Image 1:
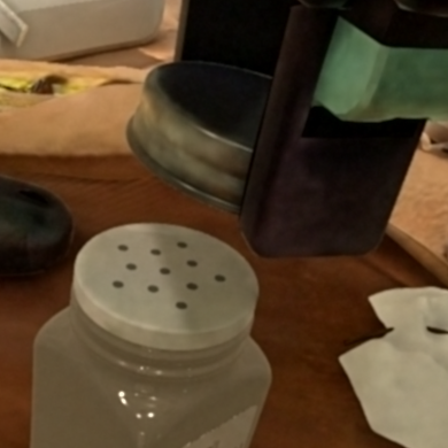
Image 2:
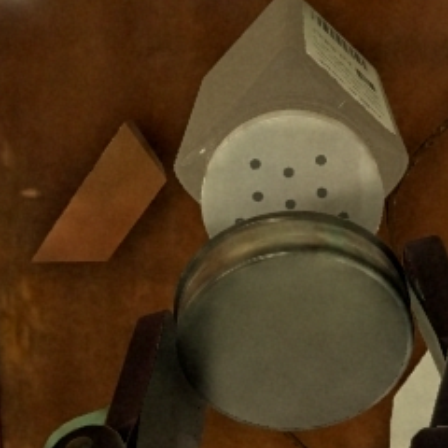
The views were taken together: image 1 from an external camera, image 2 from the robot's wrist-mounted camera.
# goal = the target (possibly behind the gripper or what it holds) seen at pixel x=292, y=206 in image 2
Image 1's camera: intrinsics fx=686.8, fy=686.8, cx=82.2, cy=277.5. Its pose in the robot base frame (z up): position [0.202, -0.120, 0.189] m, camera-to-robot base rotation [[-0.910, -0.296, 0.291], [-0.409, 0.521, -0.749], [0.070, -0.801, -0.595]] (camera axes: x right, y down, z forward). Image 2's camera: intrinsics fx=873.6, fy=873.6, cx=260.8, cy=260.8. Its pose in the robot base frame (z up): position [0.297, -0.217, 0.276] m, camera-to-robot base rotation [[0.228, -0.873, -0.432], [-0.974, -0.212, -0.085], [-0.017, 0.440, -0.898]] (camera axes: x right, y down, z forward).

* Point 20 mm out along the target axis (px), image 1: (181, 187)
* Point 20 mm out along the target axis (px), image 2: (293, 246)
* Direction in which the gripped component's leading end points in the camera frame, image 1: [-0.23, 0.79, 0.57]
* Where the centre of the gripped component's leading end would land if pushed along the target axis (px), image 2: (290, 248)
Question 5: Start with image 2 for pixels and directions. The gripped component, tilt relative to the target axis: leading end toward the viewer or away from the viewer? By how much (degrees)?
9 degrees toward
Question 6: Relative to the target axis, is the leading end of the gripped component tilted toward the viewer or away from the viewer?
Toward
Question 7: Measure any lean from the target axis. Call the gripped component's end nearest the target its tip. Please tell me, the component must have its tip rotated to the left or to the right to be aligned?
To the right.
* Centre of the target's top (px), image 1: (166, 270)
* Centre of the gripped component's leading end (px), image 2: (292, 309)
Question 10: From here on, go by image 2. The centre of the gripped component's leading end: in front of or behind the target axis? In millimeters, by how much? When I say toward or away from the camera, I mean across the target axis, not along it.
9.9 mm behind
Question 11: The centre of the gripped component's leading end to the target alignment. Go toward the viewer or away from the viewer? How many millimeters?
9.9 mm toward
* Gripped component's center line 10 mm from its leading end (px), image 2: (295, 344)
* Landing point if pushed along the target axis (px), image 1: (213, 278)
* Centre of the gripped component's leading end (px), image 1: (239, 163)
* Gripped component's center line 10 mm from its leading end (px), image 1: (260, 113)
